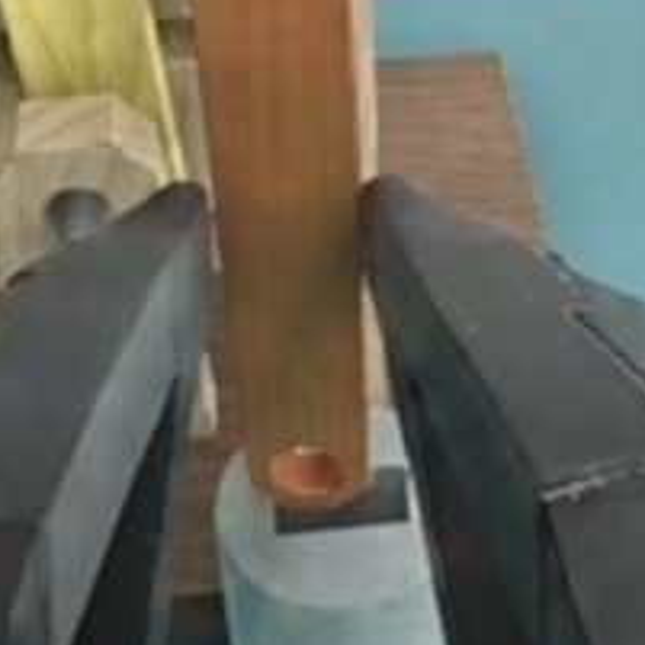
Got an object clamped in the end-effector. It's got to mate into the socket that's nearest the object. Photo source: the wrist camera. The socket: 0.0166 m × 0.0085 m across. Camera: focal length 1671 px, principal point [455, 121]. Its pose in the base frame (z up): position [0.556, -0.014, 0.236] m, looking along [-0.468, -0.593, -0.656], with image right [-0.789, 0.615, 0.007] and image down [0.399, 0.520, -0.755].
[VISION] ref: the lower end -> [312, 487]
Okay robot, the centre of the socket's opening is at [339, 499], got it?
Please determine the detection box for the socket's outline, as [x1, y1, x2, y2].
[268, 464, 412, 537]
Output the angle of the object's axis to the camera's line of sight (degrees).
36 degrees
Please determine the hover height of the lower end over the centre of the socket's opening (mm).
3.2 mm
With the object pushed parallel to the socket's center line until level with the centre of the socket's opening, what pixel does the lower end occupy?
[314, 504]
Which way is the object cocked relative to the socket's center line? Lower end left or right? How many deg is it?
0 degrees
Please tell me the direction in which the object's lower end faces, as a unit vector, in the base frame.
[-0.01, -0.02, -1.00]
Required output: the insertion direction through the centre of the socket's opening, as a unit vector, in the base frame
[0.00, 0.00, -1.00]
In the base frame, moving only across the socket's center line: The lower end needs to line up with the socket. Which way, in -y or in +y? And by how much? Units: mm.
+y, 1.3 mm
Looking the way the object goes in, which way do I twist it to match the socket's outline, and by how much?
Counterclockwise, 8°
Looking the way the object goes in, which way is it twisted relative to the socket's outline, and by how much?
Clockwise, 8°
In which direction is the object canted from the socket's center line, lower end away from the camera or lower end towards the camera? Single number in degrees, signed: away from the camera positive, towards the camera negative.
+1
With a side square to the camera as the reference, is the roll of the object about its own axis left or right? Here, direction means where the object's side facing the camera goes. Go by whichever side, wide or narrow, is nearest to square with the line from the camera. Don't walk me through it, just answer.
Left
